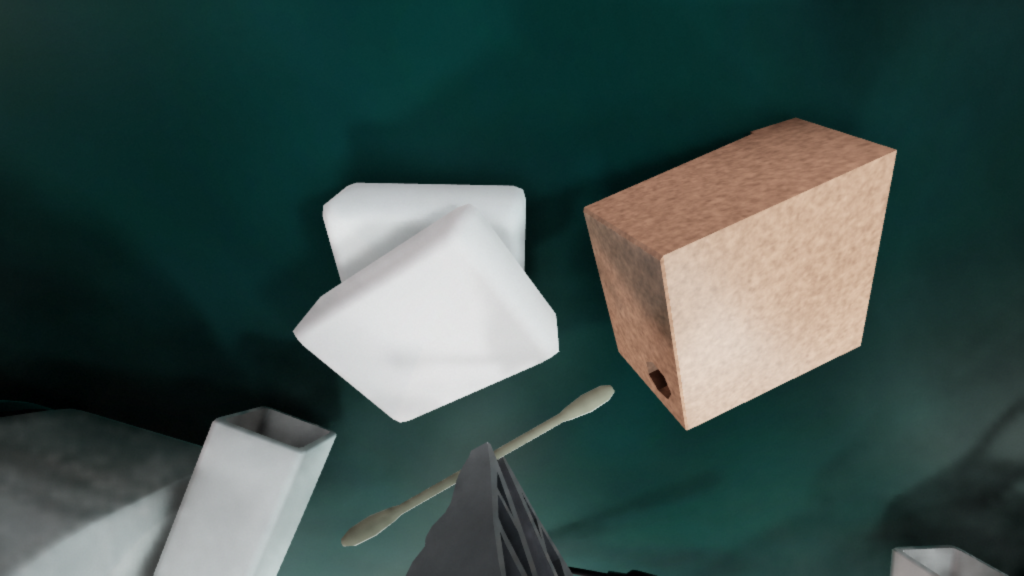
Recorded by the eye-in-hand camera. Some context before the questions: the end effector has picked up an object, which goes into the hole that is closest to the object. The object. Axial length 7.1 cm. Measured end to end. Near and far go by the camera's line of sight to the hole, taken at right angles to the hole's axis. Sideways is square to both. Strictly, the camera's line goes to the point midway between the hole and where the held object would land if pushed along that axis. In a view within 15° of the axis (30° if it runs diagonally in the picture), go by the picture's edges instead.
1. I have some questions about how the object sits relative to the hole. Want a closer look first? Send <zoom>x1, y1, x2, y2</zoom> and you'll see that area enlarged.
<zoom>430, 280, 700, 550</zoom>
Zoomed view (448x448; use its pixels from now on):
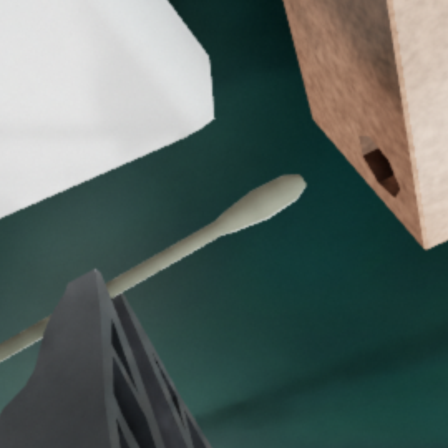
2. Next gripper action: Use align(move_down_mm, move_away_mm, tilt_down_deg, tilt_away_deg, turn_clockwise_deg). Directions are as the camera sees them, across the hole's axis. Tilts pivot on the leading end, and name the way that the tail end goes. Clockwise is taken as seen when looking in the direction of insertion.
align(2.7, 2.5, -4, -1, 0)
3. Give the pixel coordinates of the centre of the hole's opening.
(378, 165)
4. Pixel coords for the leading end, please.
(302, 179)
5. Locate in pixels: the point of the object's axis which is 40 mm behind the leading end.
(58, 319)
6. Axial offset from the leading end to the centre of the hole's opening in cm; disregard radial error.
1.17 cm
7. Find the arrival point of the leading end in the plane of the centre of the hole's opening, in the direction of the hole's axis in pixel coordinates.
(373, 146)
